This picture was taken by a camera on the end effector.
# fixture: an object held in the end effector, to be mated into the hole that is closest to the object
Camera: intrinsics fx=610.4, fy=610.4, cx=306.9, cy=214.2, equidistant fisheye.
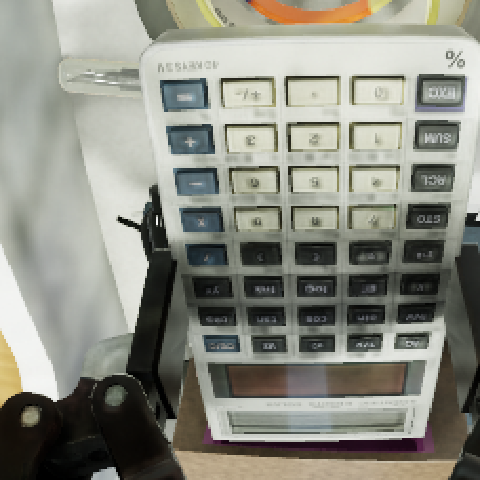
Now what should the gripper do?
Roll the object 3° clockwise, as seen from its rear end. Then guide it straight in.
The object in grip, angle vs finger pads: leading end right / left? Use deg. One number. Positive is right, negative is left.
0
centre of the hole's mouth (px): (318, 433)
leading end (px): (318, 427)
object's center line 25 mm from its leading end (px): (317, 381)
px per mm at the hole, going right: 2.9
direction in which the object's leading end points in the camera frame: [0.02, 0.81, 0.58]
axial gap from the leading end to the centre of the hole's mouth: 3.7 mm
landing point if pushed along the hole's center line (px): (318, 433)
